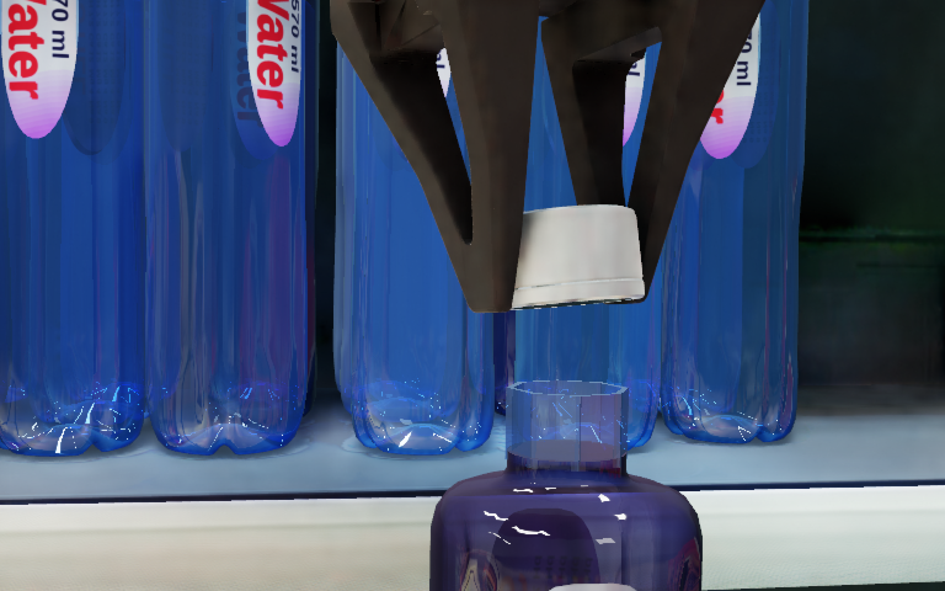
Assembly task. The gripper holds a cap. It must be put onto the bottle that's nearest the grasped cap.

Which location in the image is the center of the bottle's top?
(567, 387)
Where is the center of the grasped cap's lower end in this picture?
(570, 304)
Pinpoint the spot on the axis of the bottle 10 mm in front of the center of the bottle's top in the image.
(568, 341)
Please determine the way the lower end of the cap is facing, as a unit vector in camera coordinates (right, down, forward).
[0.08, 1.00, -0.05]
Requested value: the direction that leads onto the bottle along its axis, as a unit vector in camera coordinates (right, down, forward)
[-0.01, 1.00, 0.05]
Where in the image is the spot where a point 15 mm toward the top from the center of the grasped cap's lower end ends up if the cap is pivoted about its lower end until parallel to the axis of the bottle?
(571, 234)
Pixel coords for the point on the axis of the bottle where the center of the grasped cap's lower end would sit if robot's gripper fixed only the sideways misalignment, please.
(569, 304)
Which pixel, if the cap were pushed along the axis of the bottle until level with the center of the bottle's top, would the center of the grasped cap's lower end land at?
(568, 387)
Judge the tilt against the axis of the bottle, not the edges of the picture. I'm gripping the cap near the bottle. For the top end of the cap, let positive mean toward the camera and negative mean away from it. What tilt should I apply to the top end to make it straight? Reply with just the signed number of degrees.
5
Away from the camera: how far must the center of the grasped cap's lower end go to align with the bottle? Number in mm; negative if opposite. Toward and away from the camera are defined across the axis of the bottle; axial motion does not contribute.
-0.3
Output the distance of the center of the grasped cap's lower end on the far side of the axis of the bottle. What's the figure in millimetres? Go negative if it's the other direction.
0.3
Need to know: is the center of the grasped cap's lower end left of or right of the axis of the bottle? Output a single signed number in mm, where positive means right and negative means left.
0.2
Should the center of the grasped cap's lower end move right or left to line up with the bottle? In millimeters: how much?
Left, 0.2 mm
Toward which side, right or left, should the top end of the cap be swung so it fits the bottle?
right
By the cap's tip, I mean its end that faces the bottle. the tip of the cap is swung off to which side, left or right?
right
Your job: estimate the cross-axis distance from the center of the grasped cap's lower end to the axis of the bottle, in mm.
0.3 mm
